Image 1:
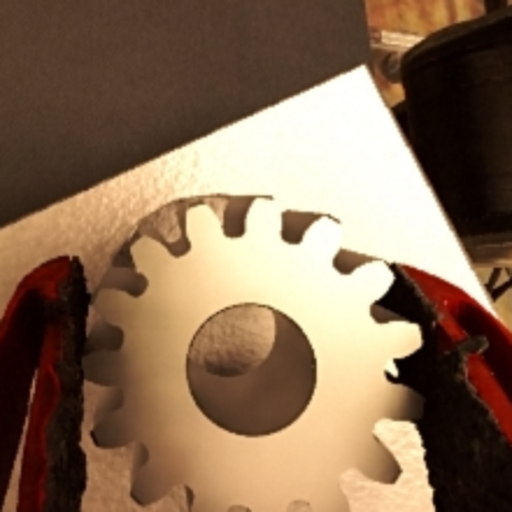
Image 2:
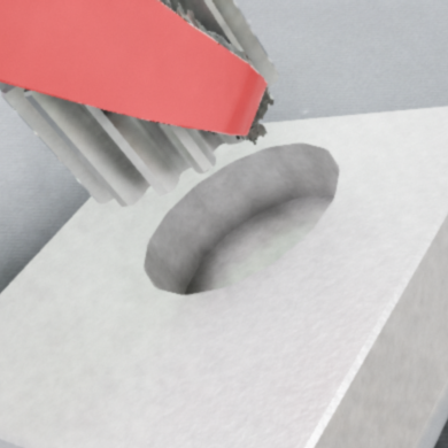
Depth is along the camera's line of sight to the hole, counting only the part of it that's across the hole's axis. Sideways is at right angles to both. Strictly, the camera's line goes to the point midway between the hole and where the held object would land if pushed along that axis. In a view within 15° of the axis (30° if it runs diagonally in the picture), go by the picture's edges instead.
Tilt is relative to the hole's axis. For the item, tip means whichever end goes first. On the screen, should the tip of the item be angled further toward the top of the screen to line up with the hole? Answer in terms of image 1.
No
